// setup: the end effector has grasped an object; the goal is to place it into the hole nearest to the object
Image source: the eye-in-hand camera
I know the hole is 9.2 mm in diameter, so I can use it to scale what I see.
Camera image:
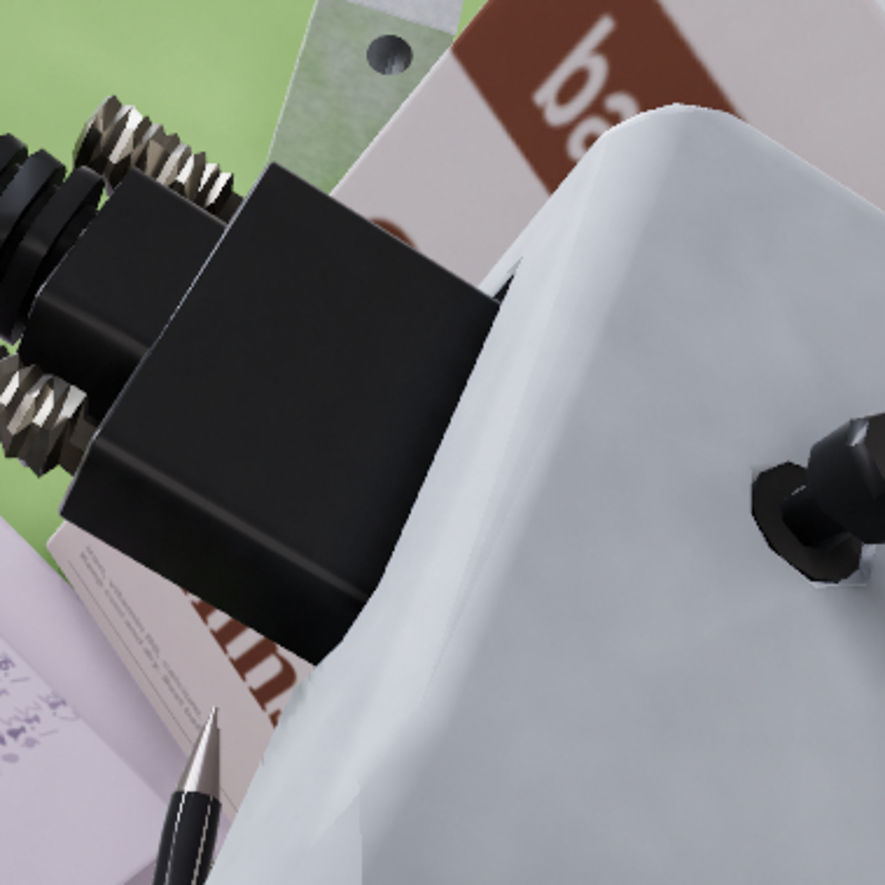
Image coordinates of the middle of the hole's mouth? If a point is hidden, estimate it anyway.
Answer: [389, 55]

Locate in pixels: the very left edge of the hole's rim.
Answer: [366, 50]

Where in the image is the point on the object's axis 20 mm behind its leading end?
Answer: [191, 826]

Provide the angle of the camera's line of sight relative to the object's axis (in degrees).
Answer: 64.5°

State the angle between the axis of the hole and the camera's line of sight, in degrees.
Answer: 38.3°

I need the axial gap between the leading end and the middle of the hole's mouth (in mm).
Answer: 145.8 mm

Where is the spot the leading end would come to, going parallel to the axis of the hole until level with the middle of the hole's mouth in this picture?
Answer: [379, 61]

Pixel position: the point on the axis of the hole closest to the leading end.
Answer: [226, 704]

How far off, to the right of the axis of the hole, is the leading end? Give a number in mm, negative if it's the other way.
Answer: -1.6

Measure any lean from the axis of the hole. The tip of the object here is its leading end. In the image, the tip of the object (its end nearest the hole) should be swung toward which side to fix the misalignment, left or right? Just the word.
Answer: right

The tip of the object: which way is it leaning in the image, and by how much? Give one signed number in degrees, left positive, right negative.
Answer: 2.5°

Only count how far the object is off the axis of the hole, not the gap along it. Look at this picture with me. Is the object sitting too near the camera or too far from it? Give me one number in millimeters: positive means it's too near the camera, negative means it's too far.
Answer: -1.8 mm

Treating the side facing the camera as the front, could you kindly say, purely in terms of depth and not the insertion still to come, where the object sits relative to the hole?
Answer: Behind it

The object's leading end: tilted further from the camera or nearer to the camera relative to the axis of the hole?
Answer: Further
